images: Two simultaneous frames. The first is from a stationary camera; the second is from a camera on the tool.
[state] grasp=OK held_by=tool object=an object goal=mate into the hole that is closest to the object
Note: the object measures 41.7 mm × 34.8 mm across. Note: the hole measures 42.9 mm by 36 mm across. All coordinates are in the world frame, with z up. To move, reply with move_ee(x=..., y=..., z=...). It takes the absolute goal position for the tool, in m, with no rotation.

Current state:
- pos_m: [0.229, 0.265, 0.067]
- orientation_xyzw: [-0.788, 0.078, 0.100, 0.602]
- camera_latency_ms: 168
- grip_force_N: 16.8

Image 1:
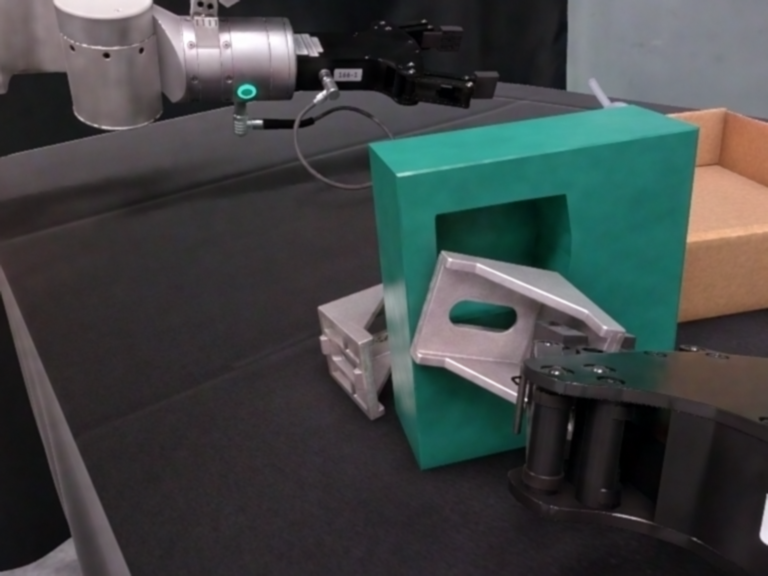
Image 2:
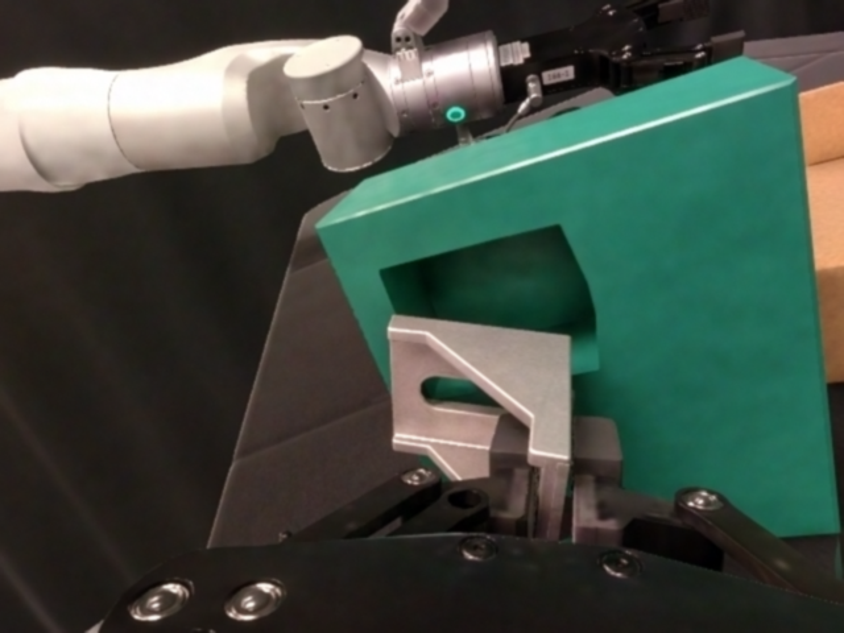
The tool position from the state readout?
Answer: [0.229, 0.265, 0.067]
